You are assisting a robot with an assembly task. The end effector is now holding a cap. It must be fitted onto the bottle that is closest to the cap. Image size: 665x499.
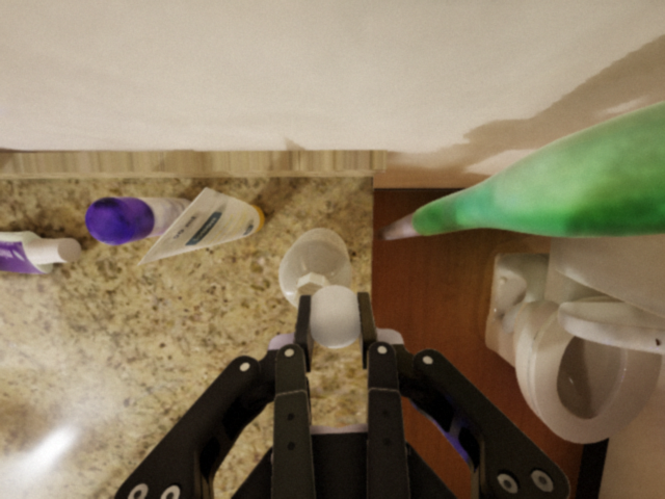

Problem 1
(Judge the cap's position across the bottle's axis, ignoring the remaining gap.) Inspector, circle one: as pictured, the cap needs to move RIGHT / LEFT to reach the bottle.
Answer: Left

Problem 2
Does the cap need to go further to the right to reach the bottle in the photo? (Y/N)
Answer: N

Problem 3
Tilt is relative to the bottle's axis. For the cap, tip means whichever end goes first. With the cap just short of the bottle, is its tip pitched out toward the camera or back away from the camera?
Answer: Out toward the camera

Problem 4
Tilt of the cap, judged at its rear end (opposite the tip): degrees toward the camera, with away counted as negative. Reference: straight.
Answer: -17°

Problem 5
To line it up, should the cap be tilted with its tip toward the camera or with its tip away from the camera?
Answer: Tilt it 17° with its tip away from the camera.
